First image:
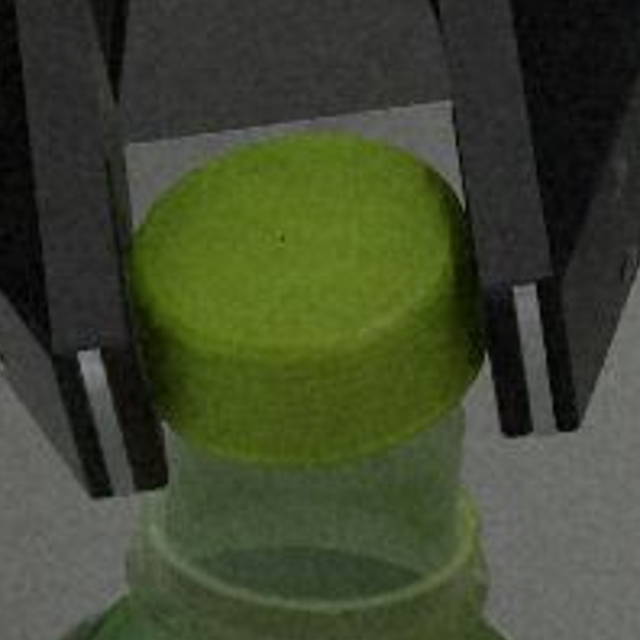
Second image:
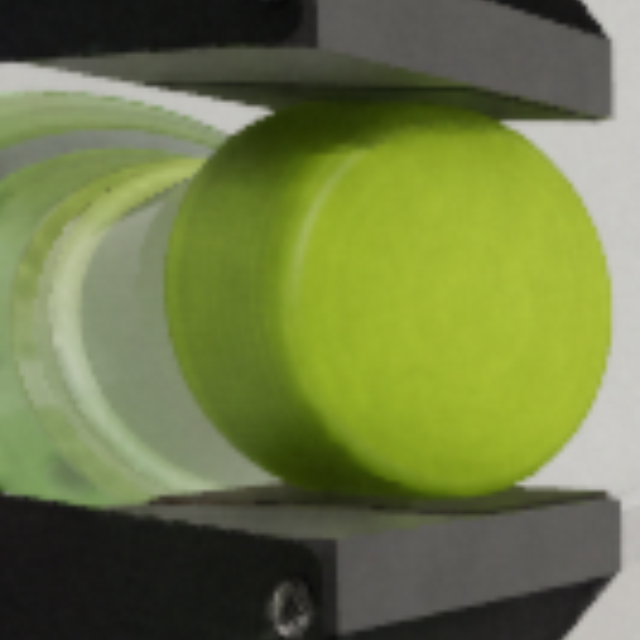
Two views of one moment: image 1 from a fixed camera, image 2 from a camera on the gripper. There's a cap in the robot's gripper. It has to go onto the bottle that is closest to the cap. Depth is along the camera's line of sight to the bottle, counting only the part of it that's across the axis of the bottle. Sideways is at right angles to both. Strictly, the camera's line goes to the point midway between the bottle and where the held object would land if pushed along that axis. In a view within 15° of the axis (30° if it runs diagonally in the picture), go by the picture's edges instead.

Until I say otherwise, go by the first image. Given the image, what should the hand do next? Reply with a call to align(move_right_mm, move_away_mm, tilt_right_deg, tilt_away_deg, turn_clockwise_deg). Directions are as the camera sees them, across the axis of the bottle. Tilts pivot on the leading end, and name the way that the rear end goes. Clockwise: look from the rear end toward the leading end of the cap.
align(0.5, 0.0, 11, 12, 0)

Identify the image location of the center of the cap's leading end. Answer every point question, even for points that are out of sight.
(315, 347)

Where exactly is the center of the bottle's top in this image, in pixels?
(317, 413)

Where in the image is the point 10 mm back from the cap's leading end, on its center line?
(299, 260)

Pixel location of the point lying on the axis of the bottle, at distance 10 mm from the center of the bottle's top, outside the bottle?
(324, 312)

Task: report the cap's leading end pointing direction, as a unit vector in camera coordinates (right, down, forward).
[0.15, 0.76, 0.64]

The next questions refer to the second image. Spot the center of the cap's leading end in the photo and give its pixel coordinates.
(356, 302)

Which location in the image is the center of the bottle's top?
(317, 311)

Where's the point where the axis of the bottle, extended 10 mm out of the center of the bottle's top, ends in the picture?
(378, 286)

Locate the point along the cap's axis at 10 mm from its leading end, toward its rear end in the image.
(446, 305)

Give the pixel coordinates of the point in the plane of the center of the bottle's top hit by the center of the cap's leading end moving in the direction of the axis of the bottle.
(317, 318)

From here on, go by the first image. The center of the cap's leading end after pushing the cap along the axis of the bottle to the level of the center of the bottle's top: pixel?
(311, 412)

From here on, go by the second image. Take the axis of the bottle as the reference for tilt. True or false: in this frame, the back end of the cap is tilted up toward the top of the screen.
False

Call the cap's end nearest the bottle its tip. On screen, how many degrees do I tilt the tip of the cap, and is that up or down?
15.2°, down

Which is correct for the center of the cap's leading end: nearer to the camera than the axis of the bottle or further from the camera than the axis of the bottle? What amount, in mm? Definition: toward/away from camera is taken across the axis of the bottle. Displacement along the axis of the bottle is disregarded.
0.3 mm nearer
